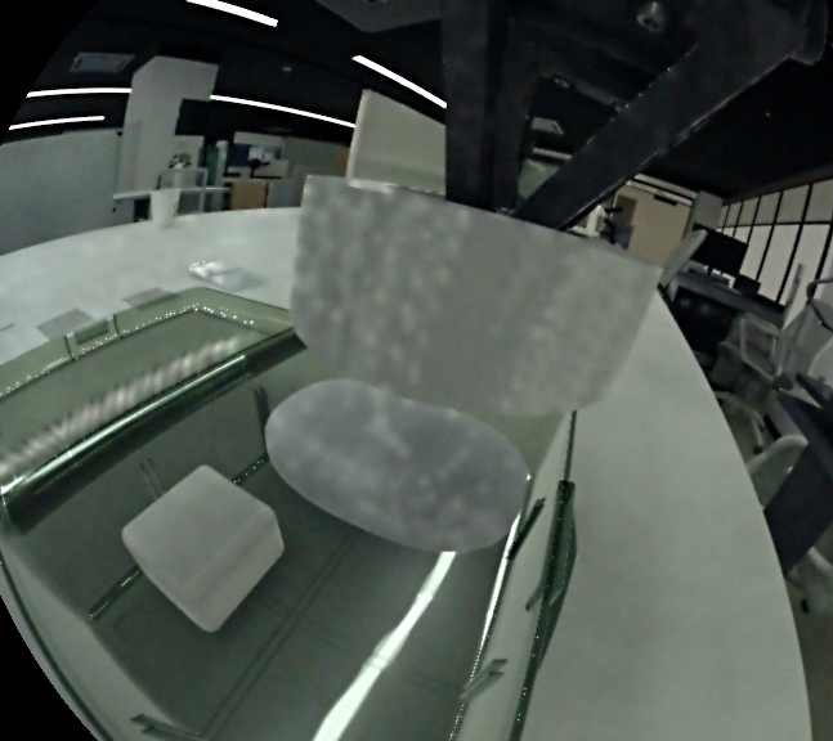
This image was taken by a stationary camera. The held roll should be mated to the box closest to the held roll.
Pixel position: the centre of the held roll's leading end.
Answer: (464, 314)
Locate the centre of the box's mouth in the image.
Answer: (329, 445)
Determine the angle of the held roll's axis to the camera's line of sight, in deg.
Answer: 72
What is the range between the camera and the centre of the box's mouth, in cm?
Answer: 9.3 cm
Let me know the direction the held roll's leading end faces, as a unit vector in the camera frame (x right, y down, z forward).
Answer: [-0.27, 0.86, 0.43]
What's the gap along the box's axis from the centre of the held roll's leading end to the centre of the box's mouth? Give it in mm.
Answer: 38 mm
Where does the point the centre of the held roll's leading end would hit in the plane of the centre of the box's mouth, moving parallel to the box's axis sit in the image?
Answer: (436, 463)
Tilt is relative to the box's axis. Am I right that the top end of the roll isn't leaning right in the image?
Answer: No
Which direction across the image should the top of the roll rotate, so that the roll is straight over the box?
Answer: Left
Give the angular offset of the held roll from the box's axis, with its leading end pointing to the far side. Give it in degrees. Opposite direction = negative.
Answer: 1
